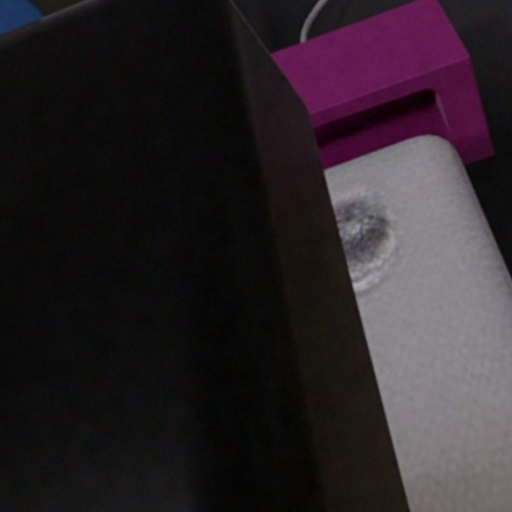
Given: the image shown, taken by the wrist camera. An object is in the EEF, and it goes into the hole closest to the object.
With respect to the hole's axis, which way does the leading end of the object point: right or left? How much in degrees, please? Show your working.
Leading end at [353, 180]
50 mm back along its center line: [387, 322]
If it were straight, that would be at [385, 314]
The difference has a component of 0.2 px right
At about 3.67 px/mm, that's 0.2 / 3.67 = 0.1 mm
Its rear end leans asin(0.1 / 50) = 0° that way
So: 0°
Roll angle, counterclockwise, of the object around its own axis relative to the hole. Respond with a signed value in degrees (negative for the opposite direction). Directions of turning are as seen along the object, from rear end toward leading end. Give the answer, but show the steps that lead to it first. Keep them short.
Across its leading end, its midline runs from [274, 210] to [435, 151]
Matched to the hole, that would run from [273, 208] to [436, 152]
So it's rolled about 2° counterclockwise
So: 2
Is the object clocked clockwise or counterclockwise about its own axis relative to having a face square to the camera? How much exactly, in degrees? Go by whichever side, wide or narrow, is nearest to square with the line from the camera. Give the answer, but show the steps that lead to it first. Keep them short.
Across its leading end, its midline runs from [274, 210] to [435, 151]
Square to the camera, that would run from [269, 201] to [437, 160]
So it's rolled about 10° counterclockwise
So: counterclockwise, 10°
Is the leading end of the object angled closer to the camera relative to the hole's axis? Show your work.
If it were straight, the object would be seen about 46° from end-on
It's seen about 51° from end-on
Its rear end leans 51 - 46 = 5° farther from the camera, so its leading end points closer to the camera
So: yes
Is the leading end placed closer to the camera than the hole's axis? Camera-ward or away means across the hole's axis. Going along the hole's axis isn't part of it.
yes
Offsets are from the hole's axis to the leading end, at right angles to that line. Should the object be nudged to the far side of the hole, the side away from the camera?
Yes
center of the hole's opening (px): [354, 145]
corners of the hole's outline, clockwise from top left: [250, 150], [435, 84], [453, 141], [280, 202]
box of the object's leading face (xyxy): [259, 128, 443, 228]
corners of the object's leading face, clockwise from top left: [259, 190], [427, 128], [443, 172], [287, 228]
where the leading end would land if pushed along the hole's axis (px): [339, 118]
